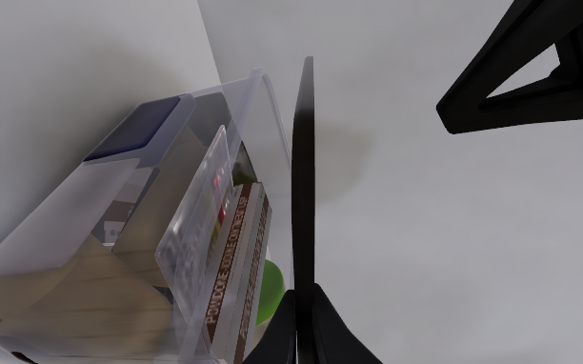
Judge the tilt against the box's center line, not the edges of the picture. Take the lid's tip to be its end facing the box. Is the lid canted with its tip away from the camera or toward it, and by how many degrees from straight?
Tip toward the camera, 5.3°

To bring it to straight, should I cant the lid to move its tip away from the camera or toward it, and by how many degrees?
Tip away from the camera, 5.3°

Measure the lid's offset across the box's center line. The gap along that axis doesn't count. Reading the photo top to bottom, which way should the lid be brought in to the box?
Toward the bottom

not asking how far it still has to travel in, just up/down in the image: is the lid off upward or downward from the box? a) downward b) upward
b

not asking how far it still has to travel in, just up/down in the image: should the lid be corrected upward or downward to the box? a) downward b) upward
a

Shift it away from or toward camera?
Toward

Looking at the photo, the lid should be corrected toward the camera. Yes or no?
Yes

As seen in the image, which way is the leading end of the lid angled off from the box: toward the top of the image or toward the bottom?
top
